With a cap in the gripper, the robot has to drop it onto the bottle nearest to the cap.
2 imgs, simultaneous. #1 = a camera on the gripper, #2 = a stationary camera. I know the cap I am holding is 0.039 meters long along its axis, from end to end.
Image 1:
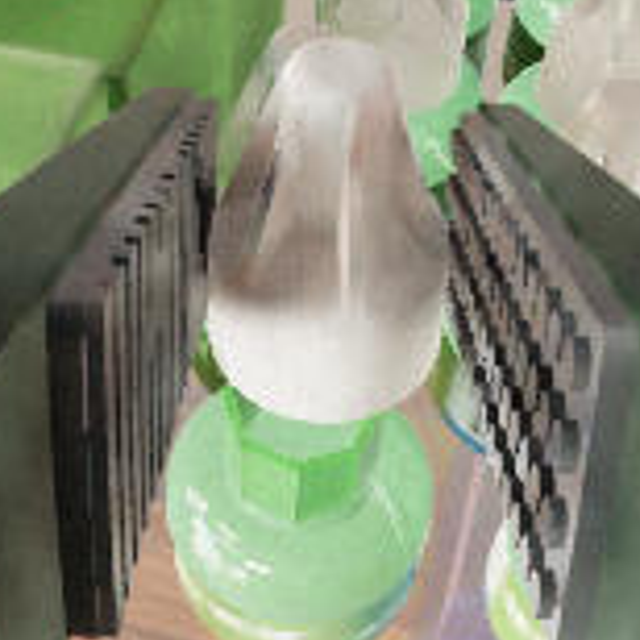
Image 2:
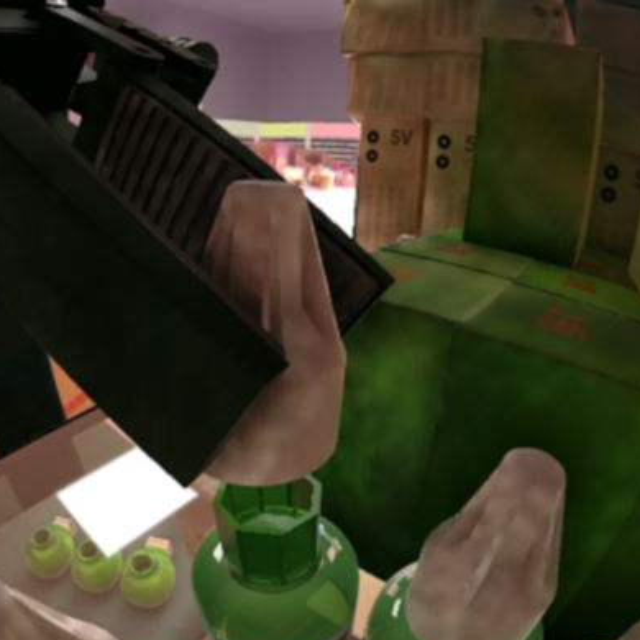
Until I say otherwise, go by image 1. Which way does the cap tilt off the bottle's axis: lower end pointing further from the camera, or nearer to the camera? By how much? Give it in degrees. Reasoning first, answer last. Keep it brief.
If it were straight, the cap would be seen about 34° from end-on
It's seen about 38° from end-on
Its rear end leans 38 - 34 = 4° further from the camera, so its lower end points nearer to the camera
=> Nearer, 4°

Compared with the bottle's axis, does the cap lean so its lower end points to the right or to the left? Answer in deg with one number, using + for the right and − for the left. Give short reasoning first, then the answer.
Lower end at [324, 327]
30 mm back along its center line: [336, 136]
If it were straight, that would be at [338, 151]
The difference has a component of 3.3 px to the left
At about 10.37 px/mm, that's 3.3 / 10.37 = 0.3 mm
Its rear end leans asin(0.3 / 30) = 1° that way, so its lower end points to the right
=> +1

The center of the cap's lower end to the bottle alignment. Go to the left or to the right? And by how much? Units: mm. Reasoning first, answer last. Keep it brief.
Lower end at [324, 327], bottle at [304, 397]
Gap along the axis ≈ 16.5 mm
Pushed straight on, it lands at [319, 398]
Its miss has a component of 15.2 px to the right
Scale that way ≈ 7.75 px/mm
Offset = 15.2 / 7.75 = 2.0 mm
=> Left, 2.0 mm
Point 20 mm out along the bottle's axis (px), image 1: [309, 309]
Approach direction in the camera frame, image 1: [-0.08, 0.61, 0.79]
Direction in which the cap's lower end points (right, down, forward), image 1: [-0.07, 0.66, 0.74]
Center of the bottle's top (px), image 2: [267, 493]
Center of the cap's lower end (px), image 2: [256, 430]
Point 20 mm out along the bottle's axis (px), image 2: [261, 406]
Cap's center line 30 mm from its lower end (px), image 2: [261, 249]
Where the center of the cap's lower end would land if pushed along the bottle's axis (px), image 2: [262, 500]

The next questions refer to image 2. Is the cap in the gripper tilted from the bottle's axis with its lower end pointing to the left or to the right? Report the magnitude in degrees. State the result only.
Left, 3°

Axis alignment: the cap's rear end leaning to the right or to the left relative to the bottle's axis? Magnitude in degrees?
Right, 3°

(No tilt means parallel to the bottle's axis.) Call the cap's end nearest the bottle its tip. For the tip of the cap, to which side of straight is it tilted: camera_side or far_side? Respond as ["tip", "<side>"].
["tip", "far_side"]

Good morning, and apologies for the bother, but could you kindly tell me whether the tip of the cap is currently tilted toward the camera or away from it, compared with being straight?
Away
